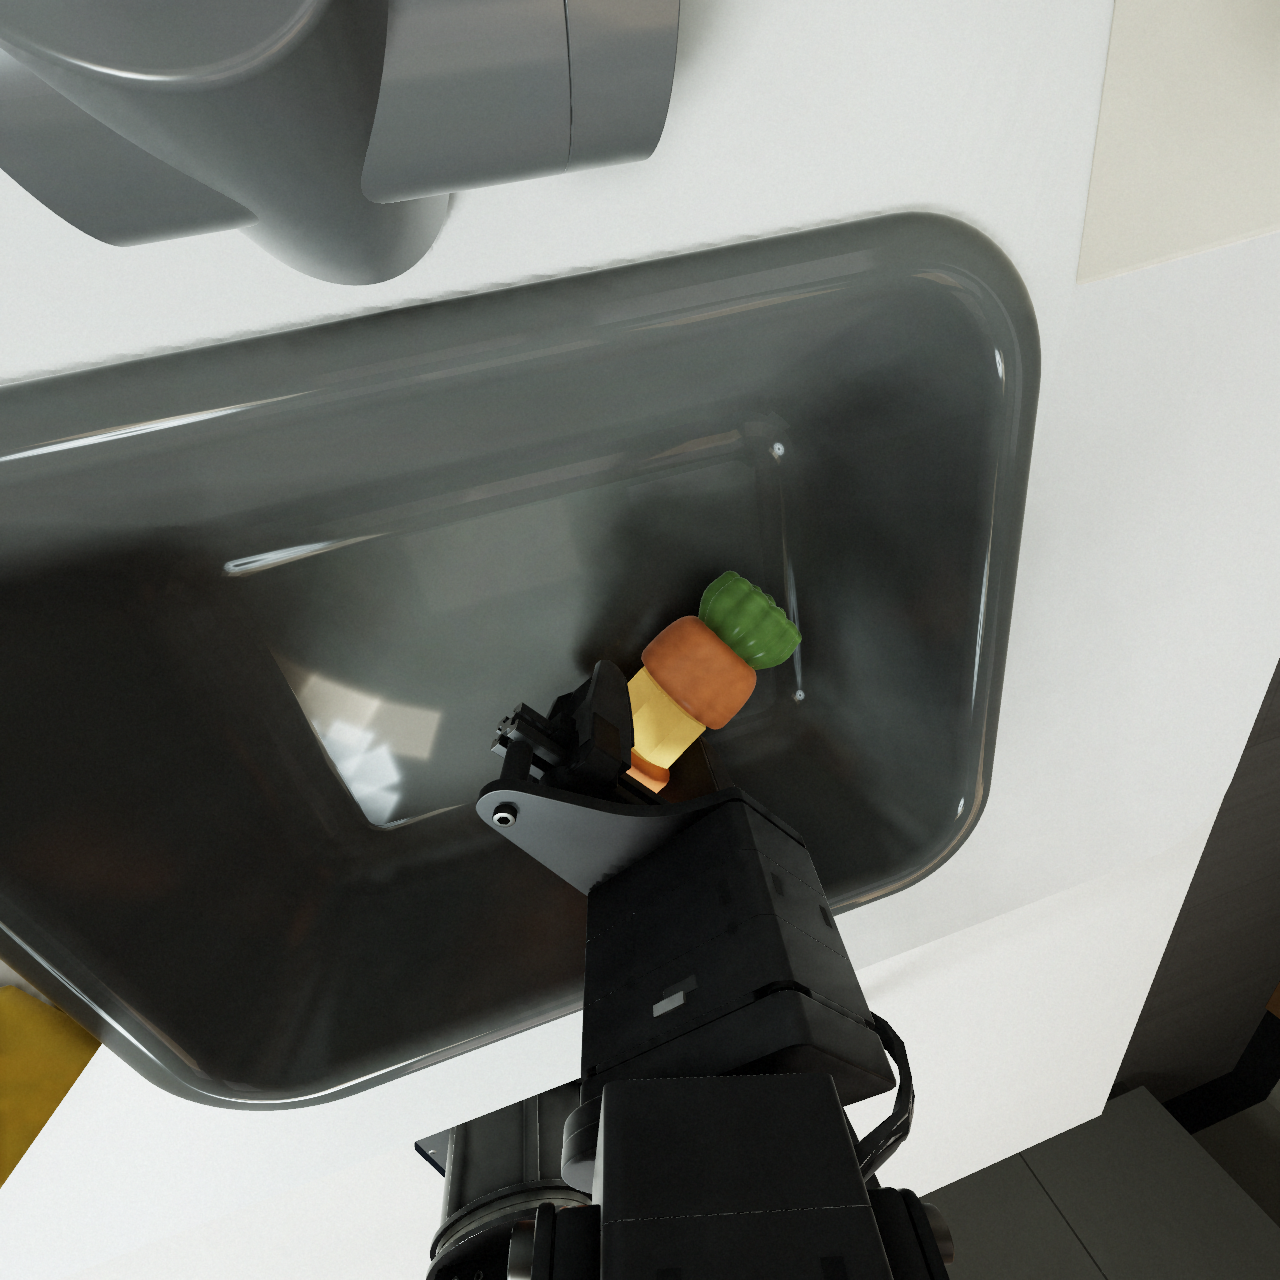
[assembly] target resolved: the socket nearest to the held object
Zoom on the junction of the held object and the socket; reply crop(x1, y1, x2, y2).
crop(620, 640, 740, 760)
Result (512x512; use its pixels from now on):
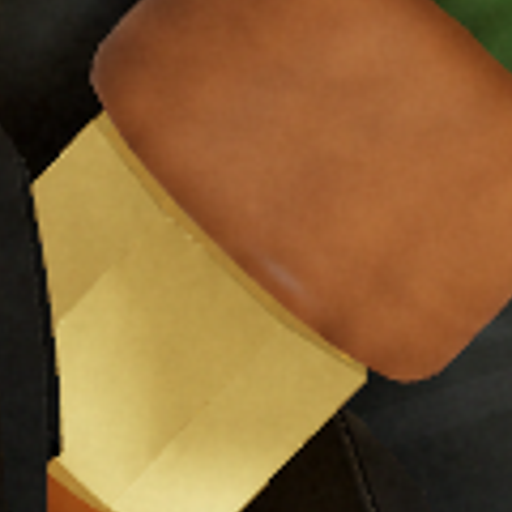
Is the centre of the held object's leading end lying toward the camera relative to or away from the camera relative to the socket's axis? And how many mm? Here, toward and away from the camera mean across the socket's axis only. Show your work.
Leading end at [233, 236], socket at [247, 226]
Gap along the axis ≈ 1.7 mm
Pushed straight in, it lands at [247, 220]
Its miss has a component of 4.4 px away from the camera
Scale that way ≈ 1.99 px/mm
Offset = 4.4 / 1.99 = 2.2 mm
Final answer: 2.2 mm away
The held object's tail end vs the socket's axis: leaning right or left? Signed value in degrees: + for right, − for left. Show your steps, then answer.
Leading end at [233, 236]
10 mm back along its center line: [148, 326]
If it were straight, that would be at [147, 325]
The difference has a component of 1.2 px right
At about 12.65 px/mm, that's 1.2 / 12.65 = 0.1 mm
Its tail end leans asin(0.1 / 10) = 1° that way, so its leading end points left
Final answer: 1
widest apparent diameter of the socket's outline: 393 px
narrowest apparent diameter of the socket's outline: 62 px
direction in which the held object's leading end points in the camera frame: [0.67, -0.74, -0.12]
